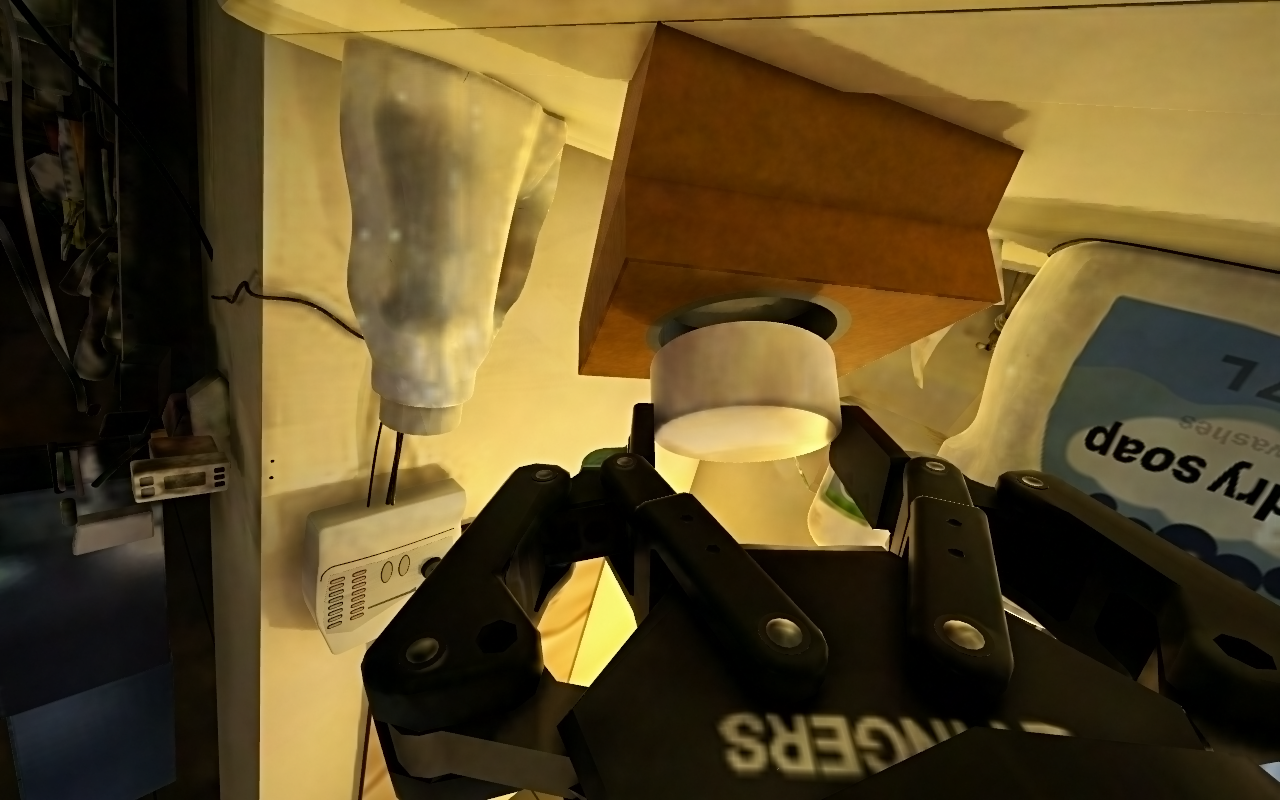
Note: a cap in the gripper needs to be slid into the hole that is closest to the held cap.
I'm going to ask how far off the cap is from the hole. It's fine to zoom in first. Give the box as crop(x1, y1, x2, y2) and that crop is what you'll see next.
crop(530, 160, 930, 560)
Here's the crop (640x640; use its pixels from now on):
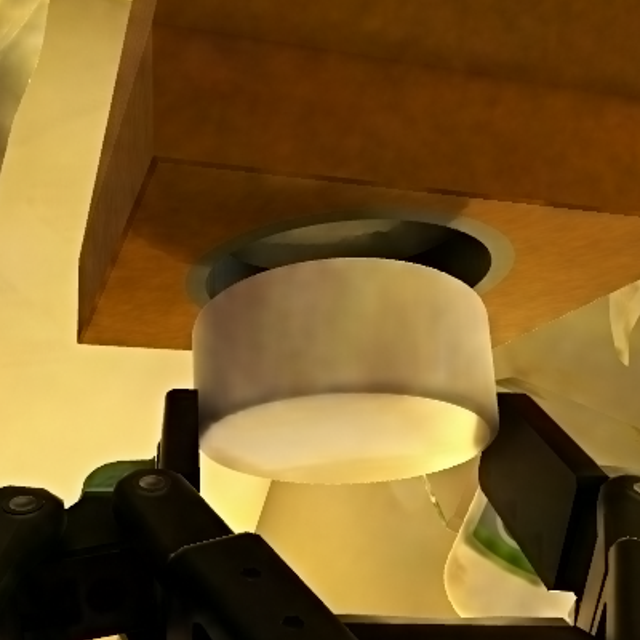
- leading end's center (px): (334, 329)
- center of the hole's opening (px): (343, 281)
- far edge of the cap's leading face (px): (339, 383)
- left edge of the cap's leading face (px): (195, 339)
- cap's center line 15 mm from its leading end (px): (338, 393)
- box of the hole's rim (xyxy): [205, 219, 490, 326]
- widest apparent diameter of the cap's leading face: 293 px
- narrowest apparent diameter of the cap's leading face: 129 px
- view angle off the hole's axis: 69 degrees
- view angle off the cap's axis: 64 degrees
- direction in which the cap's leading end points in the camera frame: [0.02, -0.92, 0.39]
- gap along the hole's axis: 15 mm
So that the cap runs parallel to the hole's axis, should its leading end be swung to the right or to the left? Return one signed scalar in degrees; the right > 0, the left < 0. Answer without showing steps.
0
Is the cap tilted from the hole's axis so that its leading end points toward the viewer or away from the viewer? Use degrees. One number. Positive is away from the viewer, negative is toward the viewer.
8
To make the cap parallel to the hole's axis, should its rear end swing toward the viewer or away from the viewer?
away
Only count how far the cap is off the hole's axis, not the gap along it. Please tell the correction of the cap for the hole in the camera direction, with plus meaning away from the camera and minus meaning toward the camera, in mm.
+12 mm
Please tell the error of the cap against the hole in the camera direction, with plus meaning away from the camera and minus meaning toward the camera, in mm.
-12 mm
